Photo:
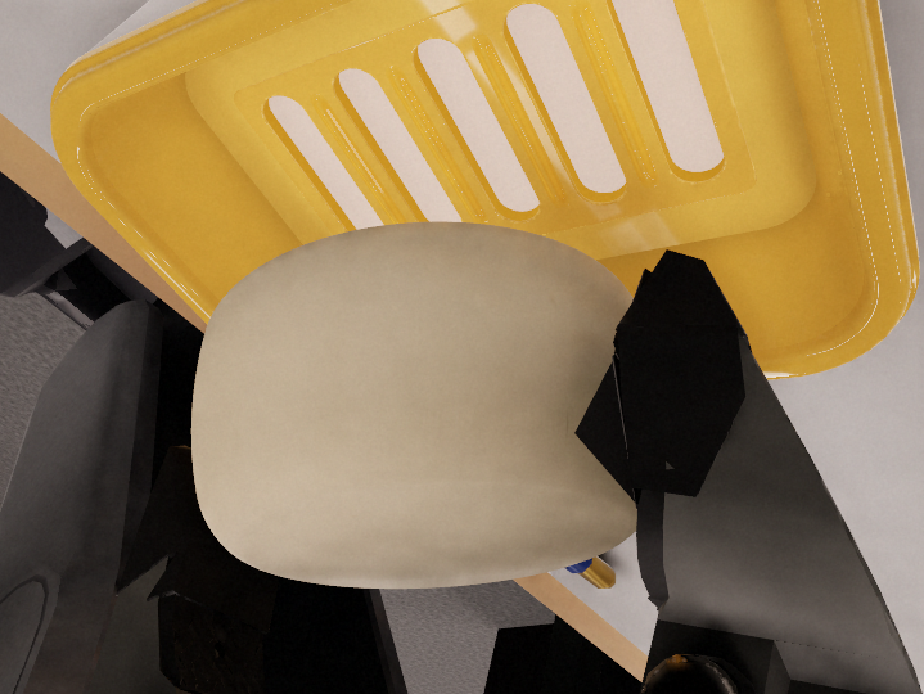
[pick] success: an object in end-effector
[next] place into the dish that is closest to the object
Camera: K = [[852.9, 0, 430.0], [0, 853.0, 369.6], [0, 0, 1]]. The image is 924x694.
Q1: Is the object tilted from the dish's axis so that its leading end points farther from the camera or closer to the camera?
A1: Closer

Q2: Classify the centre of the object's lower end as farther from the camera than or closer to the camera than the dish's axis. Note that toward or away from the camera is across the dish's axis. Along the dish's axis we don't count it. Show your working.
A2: Leading end at [422, 337], dish at [444, 238]
Gap along the axis ≈ 17.8 mm
Pushed straight in, it lands at [451, 258]
Its miss has a component of 16.7 px farther from the camera
Scale that way ≈ 4.14 px/mm
Offset = 16.7 / 4.14 = 4.0 mm
Answer: Farther

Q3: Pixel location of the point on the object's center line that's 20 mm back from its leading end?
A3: [429, 458]

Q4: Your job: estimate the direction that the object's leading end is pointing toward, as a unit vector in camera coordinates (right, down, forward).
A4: [-0.05, -0.89, 0.45]

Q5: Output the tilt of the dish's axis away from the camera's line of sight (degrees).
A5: 46

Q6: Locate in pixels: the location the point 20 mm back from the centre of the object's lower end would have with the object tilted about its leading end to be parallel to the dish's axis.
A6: [385, 443]
